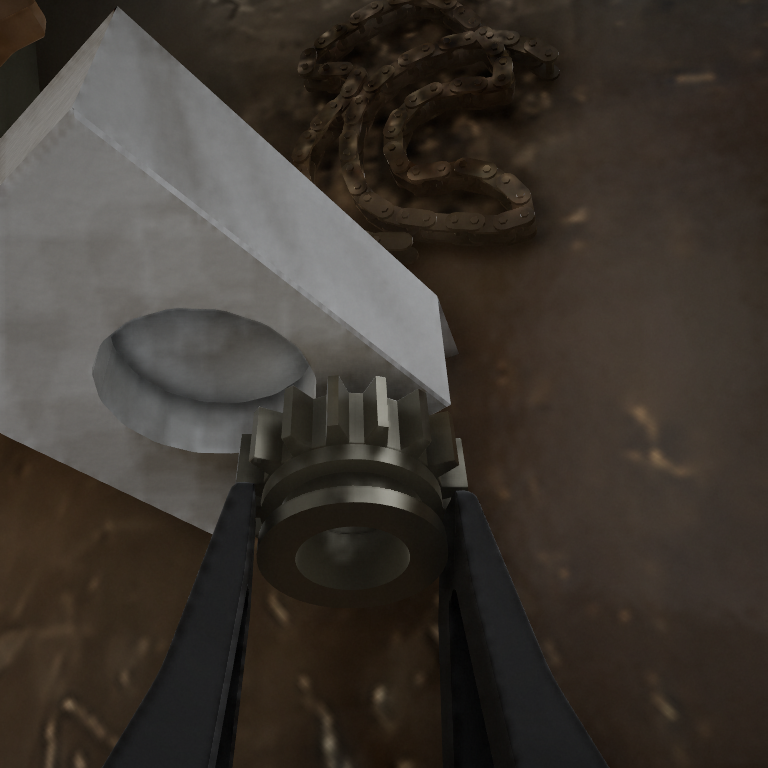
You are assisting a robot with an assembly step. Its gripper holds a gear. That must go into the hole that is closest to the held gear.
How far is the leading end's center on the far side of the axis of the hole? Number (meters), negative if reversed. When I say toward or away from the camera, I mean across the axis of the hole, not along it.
0.002
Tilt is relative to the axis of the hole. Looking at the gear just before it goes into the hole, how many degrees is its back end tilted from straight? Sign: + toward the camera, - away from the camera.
+4°
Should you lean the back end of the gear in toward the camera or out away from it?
away
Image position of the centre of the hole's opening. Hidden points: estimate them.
[207, 388]
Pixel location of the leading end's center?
[351, 452]
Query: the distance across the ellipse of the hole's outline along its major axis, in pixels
224
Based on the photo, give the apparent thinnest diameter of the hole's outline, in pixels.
143
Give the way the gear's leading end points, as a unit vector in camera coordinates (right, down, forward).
[-0.04, -0.70, 0.71]
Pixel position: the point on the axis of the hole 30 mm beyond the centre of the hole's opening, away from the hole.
[185, 534]
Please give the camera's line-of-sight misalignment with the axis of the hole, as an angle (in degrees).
50
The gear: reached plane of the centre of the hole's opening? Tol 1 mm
No
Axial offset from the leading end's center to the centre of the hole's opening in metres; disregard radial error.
0.011 m
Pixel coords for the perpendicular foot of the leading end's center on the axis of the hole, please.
[199, 437]
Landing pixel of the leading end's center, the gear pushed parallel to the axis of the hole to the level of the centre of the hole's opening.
[350, 404]
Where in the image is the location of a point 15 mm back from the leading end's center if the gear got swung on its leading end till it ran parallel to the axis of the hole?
[352, 526]
